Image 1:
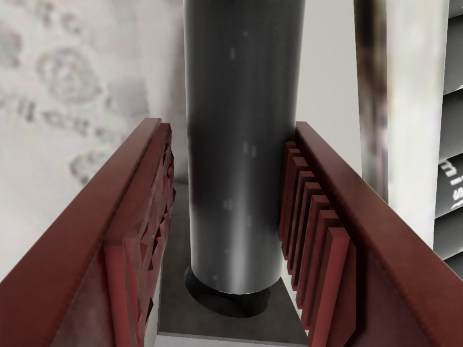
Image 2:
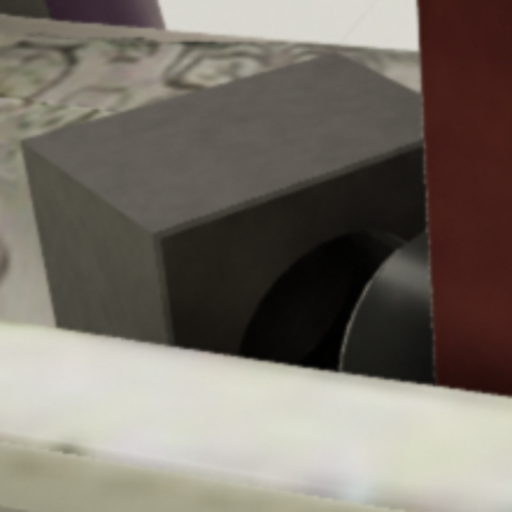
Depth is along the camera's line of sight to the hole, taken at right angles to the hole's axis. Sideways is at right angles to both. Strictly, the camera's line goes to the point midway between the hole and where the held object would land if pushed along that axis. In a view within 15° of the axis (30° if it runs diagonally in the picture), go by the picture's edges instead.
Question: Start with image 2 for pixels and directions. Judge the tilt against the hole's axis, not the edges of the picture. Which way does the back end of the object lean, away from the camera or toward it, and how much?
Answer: Away from the camera, 10 degrees.
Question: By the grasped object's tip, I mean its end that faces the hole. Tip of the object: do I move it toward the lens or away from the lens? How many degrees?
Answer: Away from the lens, 10°
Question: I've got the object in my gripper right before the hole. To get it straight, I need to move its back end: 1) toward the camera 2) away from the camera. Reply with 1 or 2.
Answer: 1
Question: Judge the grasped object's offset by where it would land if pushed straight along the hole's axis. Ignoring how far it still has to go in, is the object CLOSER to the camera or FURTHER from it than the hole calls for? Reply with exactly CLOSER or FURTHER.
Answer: CLOSER
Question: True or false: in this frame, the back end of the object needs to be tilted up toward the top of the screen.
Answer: False
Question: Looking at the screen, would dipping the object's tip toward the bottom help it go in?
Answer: No
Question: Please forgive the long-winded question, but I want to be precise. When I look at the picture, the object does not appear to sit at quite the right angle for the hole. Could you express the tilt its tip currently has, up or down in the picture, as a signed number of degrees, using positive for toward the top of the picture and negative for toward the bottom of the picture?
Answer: -10°
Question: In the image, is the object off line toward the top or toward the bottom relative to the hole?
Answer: Toward the top
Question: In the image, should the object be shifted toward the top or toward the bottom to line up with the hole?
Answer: Toward the bottom
